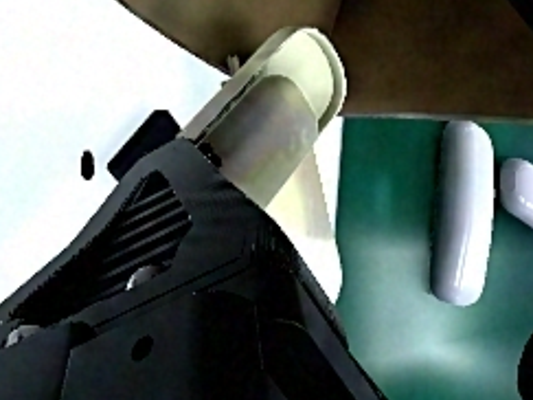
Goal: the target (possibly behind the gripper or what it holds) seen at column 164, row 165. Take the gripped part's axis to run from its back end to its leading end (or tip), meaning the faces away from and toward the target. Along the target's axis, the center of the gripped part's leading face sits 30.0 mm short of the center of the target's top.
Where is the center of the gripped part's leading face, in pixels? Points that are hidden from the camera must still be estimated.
(214, 170)
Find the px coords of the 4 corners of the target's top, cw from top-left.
(168, 107), (207, 161), (160, 224), (115, 169)
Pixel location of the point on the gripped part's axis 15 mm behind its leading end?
(247, 180)
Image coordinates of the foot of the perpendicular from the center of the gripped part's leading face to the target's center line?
(226, 174)
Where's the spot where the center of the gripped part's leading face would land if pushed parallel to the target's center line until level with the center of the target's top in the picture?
(152, 161)
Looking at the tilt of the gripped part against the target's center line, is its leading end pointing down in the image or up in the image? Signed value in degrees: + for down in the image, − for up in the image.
-5
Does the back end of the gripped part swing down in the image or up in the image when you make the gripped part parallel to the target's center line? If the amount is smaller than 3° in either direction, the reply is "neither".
up
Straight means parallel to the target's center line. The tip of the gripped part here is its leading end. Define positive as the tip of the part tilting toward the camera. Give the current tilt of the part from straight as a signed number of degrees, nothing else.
-5
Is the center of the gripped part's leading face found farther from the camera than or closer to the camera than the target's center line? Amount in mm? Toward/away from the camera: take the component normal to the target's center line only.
closer, 5.1 mm
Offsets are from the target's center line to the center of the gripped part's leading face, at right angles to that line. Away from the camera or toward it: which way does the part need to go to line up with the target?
away
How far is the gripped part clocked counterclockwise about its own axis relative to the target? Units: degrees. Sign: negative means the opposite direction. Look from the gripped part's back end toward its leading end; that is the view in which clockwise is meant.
-1
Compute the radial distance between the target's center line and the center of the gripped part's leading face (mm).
5.1 mm
